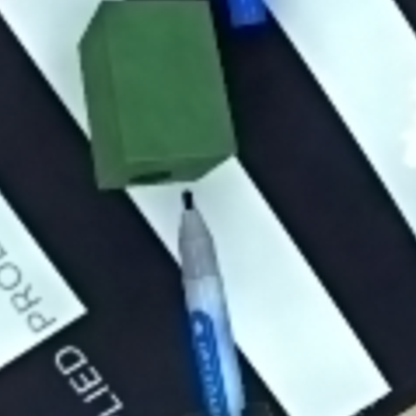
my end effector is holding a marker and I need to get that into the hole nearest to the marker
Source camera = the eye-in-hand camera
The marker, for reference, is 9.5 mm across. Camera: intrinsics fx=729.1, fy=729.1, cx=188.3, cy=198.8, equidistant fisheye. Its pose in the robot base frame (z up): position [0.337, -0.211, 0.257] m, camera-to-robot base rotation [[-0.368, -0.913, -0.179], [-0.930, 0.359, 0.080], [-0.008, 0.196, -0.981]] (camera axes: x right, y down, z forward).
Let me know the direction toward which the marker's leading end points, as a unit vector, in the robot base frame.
[0.92, -0.17, -0.35]
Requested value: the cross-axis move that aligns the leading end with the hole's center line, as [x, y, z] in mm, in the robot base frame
[0.7, 8.4, -2.3]
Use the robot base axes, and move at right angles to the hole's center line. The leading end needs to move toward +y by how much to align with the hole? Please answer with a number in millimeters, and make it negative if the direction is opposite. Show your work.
Move to the right ≈ -8.2 mm, along [-0.22, -0.97, -0.06]
Move away from the viewer ≈ 3.0 mm, along [-0.34, 0.14, -0.93]
y: -8.2 × -0.97 + 3.0 × 0.14 = 8.4 mm
=> 8.4
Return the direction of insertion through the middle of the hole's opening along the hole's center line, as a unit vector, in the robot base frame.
[0.92, -0.18, -0.36]
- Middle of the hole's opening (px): (150, 177)
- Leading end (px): (186, 190)
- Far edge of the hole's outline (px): (152, 181)
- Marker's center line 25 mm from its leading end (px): (204, 289)
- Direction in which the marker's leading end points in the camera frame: [-0.18, -0.97, 0.16]
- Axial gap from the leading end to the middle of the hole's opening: 5.3 mm
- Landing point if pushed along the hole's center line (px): (182, 169)
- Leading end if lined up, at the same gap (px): (154, 197)
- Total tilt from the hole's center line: 1°
